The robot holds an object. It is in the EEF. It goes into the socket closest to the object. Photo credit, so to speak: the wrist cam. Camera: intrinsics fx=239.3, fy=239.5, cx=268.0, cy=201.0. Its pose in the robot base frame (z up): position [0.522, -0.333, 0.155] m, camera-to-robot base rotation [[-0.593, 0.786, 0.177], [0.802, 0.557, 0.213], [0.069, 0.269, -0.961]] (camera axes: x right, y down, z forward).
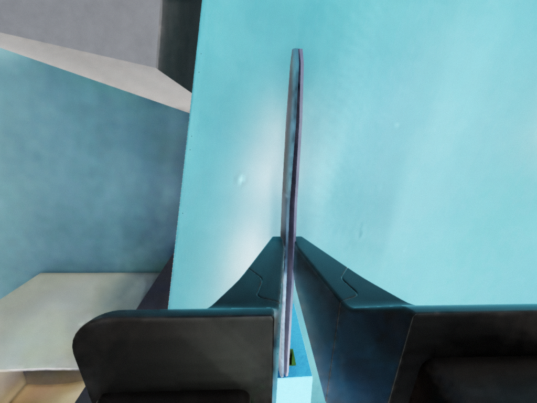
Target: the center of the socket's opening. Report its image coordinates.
[287, 357]
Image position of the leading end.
[282, 372]
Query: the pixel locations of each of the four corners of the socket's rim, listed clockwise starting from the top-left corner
[280, 350], [292, 349], [295, 364], [282, 365]
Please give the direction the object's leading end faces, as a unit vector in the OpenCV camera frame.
[-0.01, 0.94, 0.33]
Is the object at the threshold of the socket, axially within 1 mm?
yes
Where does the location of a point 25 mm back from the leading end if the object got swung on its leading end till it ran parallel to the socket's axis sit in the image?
[284, 335]
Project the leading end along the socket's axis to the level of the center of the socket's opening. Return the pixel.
[282, 372]
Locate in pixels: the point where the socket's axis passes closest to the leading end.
[287, 356]
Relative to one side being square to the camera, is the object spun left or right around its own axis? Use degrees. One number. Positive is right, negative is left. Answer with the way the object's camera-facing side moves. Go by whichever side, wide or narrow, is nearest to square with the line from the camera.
19
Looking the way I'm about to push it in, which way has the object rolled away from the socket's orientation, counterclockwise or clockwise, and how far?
Counterclockwise, 9°.
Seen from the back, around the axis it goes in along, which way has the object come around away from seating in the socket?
Counterclockwise
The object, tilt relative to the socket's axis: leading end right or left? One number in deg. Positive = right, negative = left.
0
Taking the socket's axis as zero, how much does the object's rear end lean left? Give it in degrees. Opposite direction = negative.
0
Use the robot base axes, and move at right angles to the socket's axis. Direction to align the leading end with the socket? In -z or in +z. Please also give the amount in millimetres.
9 mm -z
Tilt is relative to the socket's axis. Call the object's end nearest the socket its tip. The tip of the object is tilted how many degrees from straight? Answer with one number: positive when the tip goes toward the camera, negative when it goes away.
-4°
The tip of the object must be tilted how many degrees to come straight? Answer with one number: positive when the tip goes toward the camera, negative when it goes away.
+4°
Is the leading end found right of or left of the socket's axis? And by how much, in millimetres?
2 mm left
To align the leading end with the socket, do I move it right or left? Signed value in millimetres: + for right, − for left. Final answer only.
2
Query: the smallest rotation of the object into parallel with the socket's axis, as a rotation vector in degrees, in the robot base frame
[2, -3, 0]
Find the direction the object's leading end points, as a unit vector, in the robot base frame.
[0.81, 0.59, -0.07]
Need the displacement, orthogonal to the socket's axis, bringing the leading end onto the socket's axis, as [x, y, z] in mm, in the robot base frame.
[-2.4, 3.3, -9.4]
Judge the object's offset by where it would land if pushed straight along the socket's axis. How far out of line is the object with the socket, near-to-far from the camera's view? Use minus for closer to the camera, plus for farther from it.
-10 mm
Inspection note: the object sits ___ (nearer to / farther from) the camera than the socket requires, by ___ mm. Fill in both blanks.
Nearer to, 10 mm
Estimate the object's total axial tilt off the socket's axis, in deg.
4
